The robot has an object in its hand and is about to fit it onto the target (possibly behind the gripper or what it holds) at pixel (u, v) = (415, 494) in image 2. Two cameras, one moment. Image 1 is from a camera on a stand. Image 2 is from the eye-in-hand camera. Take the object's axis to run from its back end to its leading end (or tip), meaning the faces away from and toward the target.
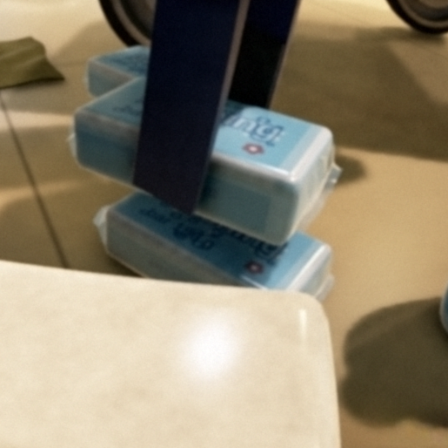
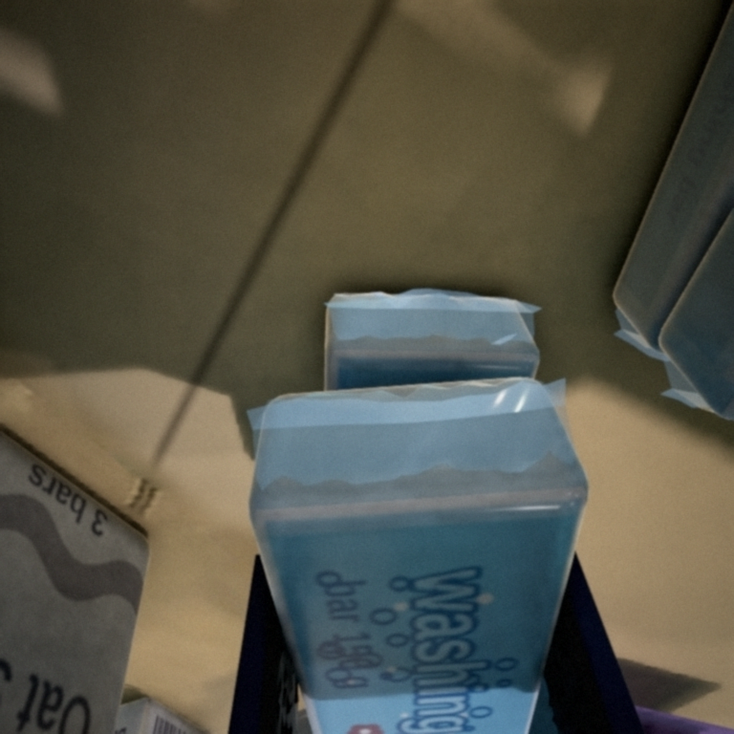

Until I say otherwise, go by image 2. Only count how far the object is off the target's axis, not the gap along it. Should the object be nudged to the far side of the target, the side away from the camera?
Yes

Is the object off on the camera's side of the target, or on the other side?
the camera's side

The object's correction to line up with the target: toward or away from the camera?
Away

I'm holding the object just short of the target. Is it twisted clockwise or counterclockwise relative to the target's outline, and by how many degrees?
Counterclockwise, 7 degrees.

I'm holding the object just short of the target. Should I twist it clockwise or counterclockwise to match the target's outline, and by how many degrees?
Clockwise, 7 degrees.

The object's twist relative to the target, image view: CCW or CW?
CCW

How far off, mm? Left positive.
3.3 mm

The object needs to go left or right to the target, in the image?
Right
